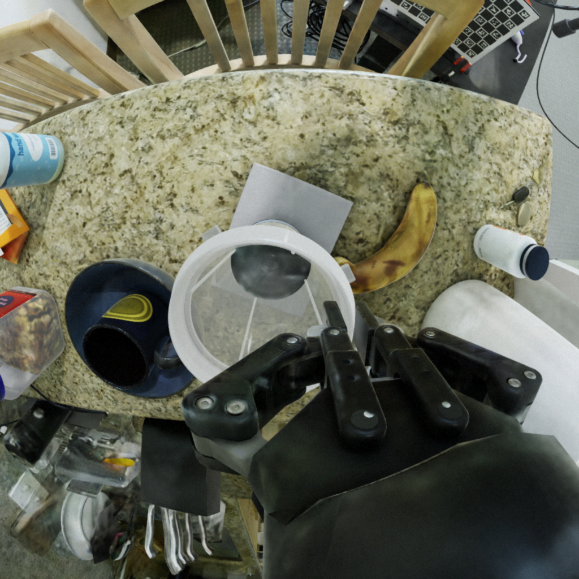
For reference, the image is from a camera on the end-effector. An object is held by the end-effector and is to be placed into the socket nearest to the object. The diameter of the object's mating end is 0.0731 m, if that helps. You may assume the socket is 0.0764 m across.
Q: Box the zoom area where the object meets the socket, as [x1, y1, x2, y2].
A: [170, 160, 380, 370]
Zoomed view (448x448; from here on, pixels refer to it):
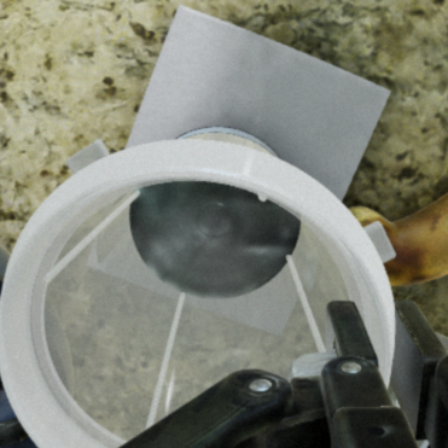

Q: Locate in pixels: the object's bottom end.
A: (217, 200)

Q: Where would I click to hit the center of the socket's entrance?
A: (217, 202)

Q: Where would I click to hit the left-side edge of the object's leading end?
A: (144, 201)

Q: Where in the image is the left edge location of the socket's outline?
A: (141, 203)

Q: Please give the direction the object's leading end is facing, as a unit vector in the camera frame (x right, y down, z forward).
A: [-0.01, -0.37, 0.93]

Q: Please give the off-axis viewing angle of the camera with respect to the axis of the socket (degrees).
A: 14.1

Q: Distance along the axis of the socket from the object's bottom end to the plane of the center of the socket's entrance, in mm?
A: Hard to tell when looking along the axis: probably 0 to 20 mm. A side view would settle it.

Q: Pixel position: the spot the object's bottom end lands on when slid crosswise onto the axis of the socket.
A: (216, 210)

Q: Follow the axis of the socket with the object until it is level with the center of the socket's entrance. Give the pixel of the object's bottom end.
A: (219, 193)

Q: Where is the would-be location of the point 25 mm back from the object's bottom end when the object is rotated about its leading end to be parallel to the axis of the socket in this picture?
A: (215, 214)

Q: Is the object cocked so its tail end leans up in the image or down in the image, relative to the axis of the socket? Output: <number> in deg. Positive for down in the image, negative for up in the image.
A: +0.9

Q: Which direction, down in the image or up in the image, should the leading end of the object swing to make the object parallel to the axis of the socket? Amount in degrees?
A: 0.9° down

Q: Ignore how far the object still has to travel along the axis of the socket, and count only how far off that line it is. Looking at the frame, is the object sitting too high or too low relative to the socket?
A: Too high

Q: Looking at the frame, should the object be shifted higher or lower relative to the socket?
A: Lower
